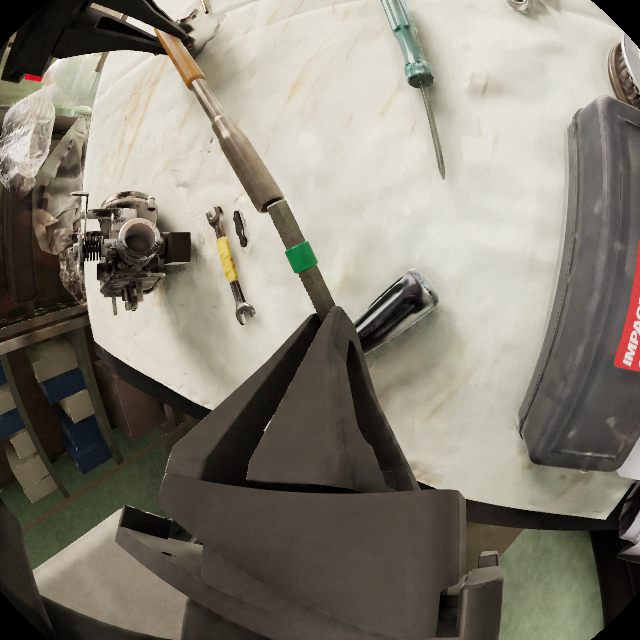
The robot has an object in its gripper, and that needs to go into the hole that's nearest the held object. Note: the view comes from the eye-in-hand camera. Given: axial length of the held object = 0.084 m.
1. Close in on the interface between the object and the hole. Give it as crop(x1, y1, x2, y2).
crop(230, 170, 330, 270)
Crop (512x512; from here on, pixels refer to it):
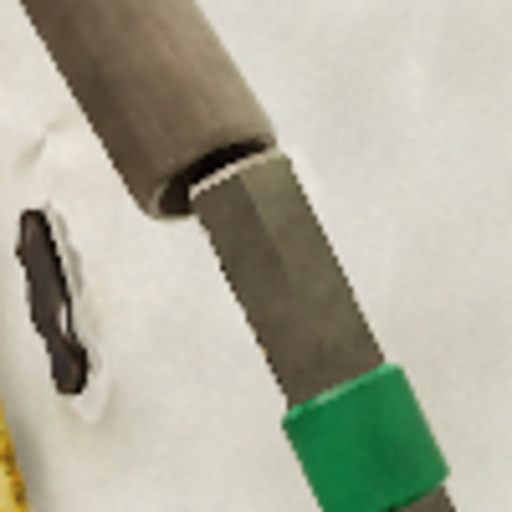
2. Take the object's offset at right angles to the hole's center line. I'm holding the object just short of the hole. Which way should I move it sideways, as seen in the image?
Left.
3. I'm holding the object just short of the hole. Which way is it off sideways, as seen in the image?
Right.
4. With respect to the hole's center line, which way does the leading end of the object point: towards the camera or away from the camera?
Towards
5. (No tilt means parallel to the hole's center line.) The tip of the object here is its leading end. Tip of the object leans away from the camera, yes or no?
No
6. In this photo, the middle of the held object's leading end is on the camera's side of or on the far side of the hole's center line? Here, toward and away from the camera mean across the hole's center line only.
Camera's side
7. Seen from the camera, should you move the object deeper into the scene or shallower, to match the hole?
Deeper
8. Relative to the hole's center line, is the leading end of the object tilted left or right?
Right
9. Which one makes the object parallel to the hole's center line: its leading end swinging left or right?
Left
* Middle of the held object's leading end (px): (234, 171)
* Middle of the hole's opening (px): (213, 178)
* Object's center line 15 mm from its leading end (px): (317, 346)
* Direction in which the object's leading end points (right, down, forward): [-0.42, -0.87, -0.27]
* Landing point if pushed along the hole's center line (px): (226, 159)
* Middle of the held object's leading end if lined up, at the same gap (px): (221, 191)
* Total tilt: 14.9°
